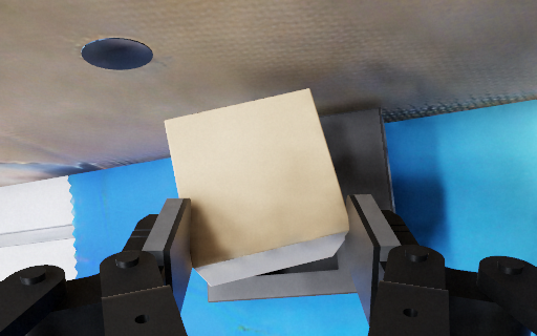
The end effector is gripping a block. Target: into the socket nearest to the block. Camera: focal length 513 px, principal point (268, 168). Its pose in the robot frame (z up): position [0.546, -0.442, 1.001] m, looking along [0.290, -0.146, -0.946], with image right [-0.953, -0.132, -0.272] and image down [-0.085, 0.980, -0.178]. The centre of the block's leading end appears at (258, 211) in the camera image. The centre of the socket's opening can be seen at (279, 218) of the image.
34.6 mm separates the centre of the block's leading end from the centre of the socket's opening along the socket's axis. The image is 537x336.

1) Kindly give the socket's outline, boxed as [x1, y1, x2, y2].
[225, 159, 338, 277]
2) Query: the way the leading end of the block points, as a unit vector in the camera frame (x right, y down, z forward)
[0.00, 0.33, 0.95]
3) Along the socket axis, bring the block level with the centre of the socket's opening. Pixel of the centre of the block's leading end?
(279, 218)
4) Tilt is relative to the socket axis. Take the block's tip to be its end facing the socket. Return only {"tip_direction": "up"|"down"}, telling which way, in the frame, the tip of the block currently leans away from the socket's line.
{"tip_direction": "down"}
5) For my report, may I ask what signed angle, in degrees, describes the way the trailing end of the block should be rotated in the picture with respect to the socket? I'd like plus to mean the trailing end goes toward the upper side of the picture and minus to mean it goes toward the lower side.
-13.1°
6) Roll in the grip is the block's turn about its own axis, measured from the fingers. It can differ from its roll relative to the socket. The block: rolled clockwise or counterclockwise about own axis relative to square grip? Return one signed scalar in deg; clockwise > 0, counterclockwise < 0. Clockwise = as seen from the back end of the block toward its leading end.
-12.6
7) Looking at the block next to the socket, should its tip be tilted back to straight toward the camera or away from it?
Its tip should be tilted back toward the camera.
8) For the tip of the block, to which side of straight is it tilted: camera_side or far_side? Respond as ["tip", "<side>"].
["tip", "far_side"]
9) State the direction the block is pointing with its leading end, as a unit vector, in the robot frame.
[0.25, 0.18, -0.95]
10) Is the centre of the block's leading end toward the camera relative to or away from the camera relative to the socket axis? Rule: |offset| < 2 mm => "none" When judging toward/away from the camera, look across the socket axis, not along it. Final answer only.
none
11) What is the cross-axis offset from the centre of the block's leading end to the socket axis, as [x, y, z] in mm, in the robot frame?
[0.2, 0.0, 0.0]
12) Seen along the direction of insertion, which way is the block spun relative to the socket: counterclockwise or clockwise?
It's spun counterclockwise.
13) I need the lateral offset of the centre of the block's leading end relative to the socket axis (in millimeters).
0.3 mm
